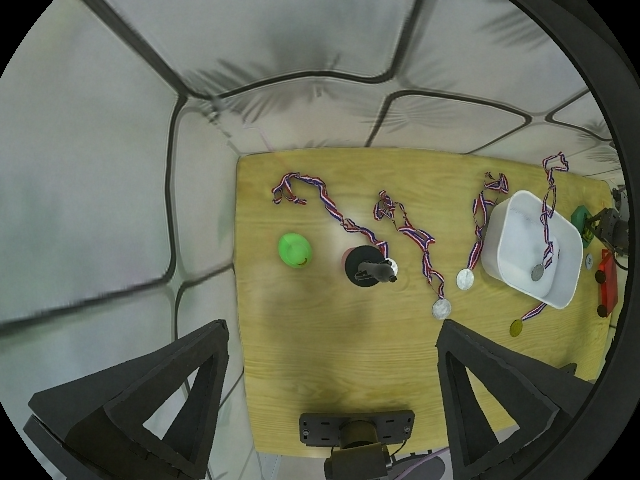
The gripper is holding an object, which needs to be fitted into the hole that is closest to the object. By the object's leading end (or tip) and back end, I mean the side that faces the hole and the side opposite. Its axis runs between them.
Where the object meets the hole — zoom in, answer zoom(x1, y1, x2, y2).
zoom(520, 180, 620, 280)
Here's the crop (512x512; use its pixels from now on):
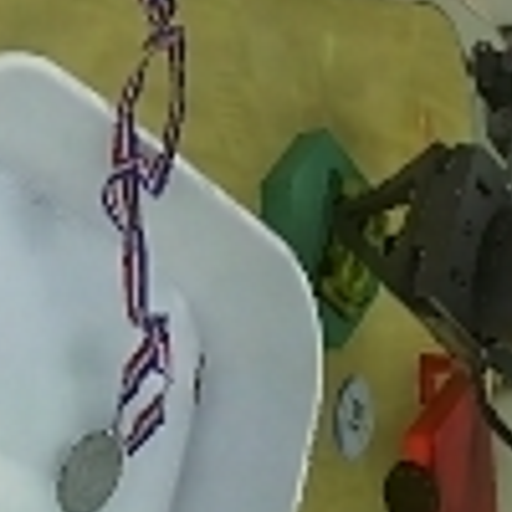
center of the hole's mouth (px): [337, 238]
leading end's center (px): [343, 250]
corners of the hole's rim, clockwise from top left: [330, 161], [363, 203], [342, 315], [309, 275]
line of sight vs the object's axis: 52°
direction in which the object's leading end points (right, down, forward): [0.18, -0.05, 0.98]
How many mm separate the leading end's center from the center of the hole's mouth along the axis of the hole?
Can't tell exactly at this size: roughly 0 to 18 mm. A closer look would settle it.
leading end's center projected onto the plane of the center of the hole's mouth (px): [336, 251]
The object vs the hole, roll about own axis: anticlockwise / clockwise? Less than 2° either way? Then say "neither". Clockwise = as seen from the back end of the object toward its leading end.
anticlockwise
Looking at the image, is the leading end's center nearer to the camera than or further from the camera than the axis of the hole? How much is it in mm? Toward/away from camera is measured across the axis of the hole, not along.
Unclear from this view: probably between 9.0 mm nearer and 14.0 mm further. A closer look or another angle would help.
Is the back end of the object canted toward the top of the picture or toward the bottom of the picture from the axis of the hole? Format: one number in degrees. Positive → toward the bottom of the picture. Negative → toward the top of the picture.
5
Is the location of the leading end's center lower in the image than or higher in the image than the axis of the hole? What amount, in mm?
Unclear from this view: somewhere between 2.0 mm lower and 13.0 mm lower. I'd look again from closer, or from another side.
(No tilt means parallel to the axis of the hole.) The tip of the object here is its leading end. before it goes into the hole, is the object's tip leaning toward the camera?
no
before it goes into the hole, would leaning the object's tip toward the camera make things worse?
no
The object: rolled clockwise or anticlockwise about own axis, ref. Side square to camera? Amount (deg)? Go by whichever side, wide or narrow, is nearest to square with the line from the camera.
24° clockwise
